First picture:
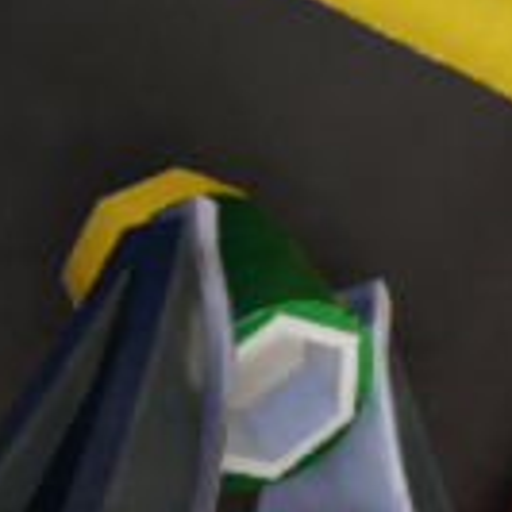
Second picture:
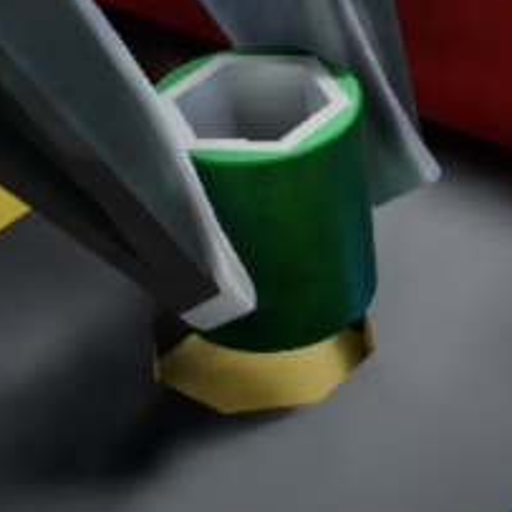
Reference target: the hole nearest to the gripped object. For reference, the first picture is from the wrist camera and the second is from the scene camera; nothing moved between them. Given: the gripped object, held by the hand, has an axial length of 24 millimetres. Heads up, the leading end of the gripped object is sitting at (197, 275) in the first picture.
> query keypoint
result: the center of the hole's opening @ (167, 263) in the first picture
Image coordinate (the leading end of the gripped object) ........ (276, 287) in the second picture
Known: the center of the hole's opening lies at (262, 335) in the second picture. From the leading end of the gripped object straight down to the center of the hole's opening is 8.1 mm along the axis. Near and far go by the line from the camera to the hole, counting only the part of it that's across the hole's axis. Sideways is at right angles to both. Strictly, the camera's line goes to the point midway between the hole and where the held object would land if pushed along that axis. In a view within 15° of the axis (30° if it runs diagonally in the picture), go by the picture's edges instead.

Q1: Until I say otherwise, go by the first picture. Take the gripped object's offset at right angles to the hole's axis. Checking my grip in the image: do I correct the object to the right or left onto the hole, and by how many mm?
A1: Left, 2.3 mm

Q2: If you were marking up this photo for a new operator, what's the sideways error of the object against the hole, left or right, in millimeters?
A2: Right, 2.3 mm

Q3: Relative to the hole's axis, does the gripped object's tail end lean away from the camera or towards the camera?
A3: Away

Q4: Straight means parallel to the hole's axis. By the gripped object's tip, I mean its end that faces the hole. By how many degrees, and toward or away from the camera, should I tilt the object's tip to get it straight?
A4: 2 degrees, away from the camera.

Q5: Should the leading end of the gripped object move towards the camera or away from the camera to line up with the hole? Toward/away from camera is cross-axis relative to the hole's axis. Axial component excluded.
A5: Away

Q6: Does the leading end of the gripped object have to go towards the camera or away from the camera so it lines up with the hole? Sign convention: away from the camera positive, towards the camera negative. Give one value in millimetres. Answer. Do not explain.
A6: +1.6

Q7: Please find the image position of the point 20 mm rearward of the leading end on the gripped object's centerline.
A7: (262, 375)

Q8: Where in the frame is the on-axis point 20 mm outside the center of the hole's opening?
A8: (220, 351)

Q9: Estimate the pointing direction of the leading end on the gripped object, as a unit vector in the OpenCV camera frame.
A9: [-0.45, -0.36, 0.82]

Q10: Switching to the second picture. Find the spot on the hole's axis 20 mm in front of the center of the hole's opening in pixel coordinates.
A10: (247, 189)

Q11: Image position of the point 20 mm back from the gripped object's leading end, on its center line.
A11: (256, 134)

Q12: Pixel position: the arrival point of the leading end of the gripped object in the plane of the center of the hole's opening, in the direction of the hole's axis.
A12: (281, 344)

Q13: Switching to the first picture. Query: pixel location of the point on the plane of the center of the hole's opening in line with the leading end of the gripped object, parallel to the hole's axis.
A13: (177, 244)

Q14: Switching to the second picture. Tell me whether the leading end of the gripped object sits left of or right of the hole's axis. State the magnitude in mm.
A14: Right, 2.0 mm

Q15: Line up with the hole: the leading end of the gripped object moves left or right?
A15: Left
